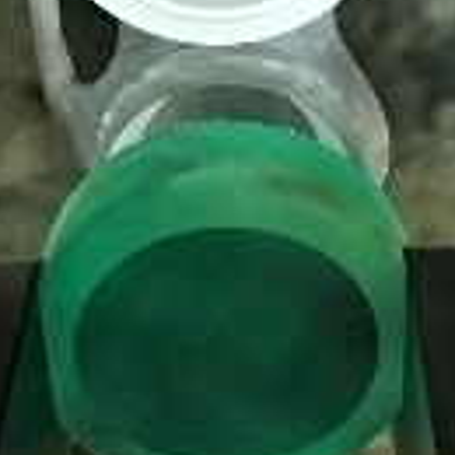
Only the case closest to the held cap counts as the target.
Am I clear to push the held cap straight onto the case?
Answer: Yes. It's lined up and straight, so guide it straight on.
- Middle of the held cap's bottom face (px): (227, 276)
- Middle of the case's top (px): (228, 198)
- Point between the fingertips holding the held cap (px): (229, 345)
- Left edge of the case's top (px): (85, 196)
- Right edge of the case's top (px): (369, 201)
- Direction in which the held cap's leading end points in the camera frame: [-0.03, -0.38, 0.92]
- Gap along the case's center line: 12 mm
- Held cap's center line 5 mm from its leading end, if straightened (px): (226, 317)
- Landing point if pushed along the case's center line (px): (229, 197)
